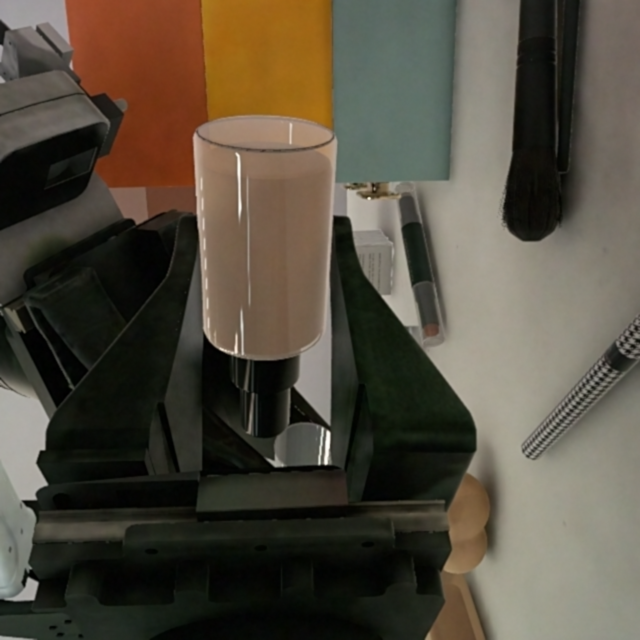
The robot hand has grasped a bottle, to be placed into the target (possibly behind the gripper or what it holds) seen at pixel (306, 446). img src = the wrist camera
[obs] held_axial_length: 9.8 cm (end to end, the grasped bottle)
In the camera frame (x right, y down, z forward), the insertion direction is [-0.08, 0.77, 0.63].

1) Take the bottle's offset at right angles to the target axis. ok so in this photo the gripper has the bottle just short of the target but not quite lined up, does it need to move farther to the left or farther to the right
farther to the right
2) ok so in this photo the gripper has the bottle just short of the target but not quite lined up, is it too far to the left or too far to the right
too far to the left
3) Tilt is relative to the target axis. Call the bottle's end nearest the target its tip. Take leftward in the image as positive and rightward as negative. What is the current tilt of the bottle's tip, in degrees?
-2°
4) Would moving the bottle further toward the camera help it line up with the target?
No
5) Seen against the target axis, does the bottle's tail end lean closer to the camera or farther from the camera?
farther
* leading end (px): (264,424)
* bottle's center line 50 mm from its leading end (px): (265,293)
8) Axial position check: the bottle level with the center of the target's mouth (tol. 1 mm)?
no
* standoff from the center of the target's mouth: 12.5 mm
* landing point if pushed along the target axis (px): (263,448)
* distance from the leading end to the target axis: 14.9 mm
